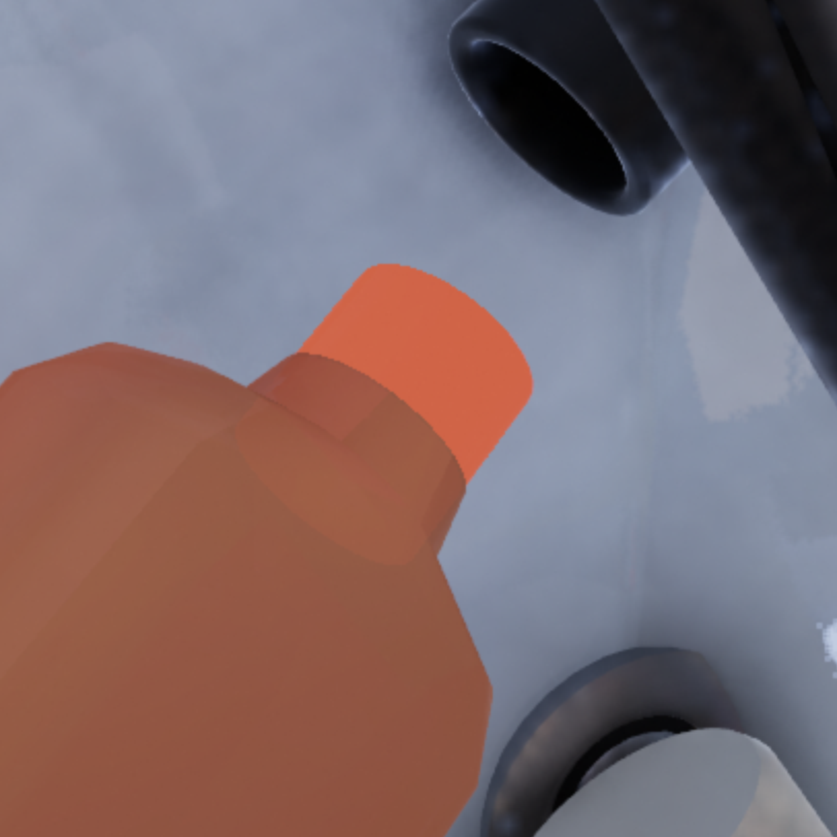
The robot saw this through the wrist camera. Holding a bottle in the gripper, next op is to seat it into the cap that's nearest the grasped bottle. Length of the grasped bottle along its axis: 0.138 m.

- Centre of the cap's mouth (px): (540, 124)
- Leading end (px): (443, 338)
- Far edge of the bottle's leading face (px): (412, 368)
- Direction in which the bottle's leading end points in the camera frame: [0.60, -0.72, 0.35]
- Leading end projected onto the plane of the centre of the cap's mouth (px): (612, 167)

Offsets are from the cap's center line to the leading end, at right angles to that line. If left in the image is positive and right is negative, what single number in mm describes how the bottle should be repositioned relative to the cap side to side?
+9.2 mm

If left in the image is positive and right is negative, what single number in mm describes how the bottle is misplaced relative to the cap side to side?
-9.2 mm

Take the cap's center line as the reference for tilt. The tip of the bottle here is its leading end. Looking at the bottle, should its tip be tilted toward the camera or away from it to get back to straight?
toward

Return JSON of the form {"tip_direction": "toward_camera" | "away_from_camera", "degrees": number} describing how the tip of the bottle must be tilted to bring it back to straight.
{"tip_direction": "toward_camera", "degrees": 16}

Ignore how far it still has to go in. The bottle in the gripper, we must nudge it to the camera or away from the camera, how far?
Away from the camera, 5.9 mm.

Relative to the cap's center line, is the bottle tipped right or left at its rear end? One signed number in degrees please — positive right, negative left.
6

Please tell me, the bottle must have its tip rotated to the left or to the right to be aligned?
To the right.
